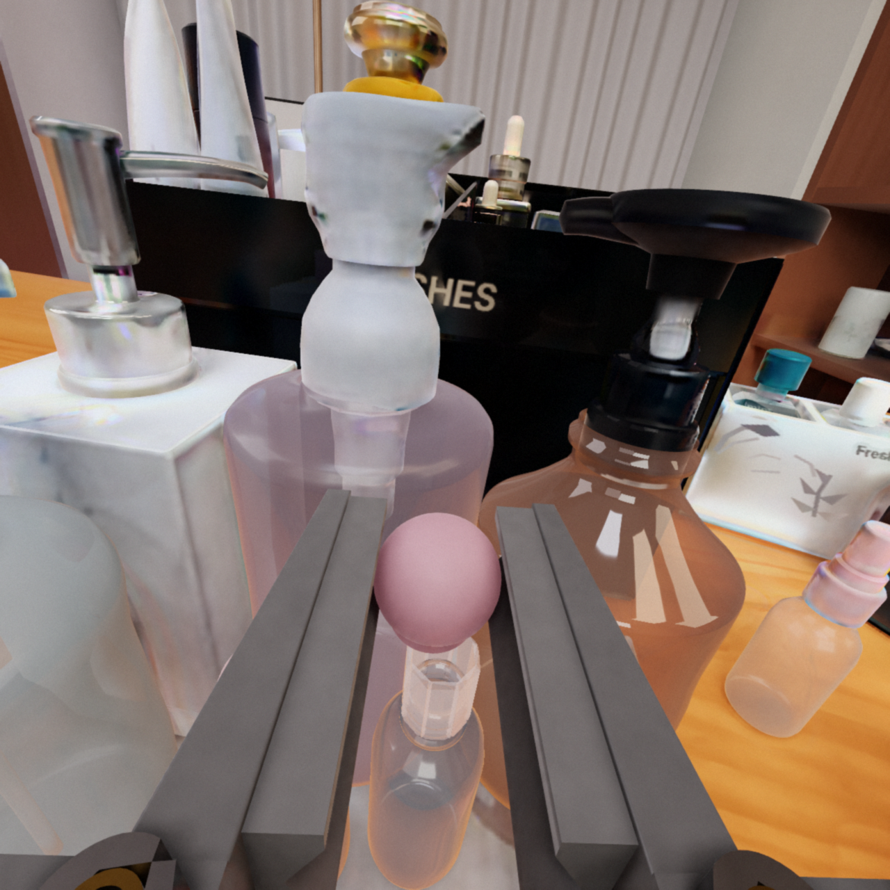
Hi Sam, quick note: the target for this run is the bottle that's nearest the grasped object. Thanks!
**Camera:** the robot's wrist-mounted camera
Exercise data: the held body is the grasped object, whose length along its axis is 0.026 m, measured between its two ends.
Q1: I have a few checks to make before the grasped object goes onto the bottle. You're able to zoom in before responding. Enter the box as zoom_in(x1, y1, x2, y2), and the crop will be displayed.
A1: zoom_in(240, 480, 550, 790)
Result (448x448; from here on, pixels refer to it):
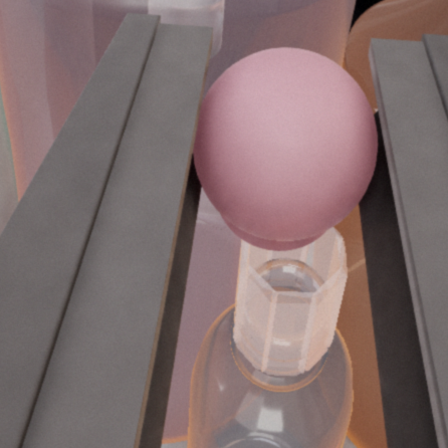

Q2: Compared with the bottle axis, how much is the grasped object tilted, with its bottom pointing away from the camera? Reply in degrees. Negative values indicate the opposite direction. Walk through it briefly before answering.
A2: Bottom at (278, 187)
20 mm back along its center line: (289, 110)
If it were straight, that would be at (292, 85)
The difference has a component of 22.7 px closer to the camera
At about 5.03 px/mm, that's 22.7 / 5.03 = 4.5 mm
Its tail end leans asin(4.5 / 20) = 13° that way, so its bottom points farther from the camera
So: 13

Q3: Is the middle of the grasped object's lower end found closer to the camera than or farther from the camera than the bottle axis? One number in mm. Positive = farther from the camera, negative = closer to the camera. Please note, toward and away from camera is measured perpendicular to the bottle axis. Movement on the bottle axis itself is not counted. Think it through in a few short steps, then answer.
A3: Bottom at (278, 187), bottle at (294, 249)
Gap along the axis ≈ 16.4 mm
Pushed straight on, it lands at (269, 257)
Its miss has a component of 12.0 px closer to the camera
Scale that way ≈ 5.38 px/mm
Offset = 12.0 / 5.38 = 2.2 mm
So: -2.2
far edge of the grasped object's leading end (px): (287, 132)
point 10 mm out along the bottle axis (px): (301, 208)
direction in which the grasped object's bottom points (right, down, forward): [-0.09, 0.75, 0.66]
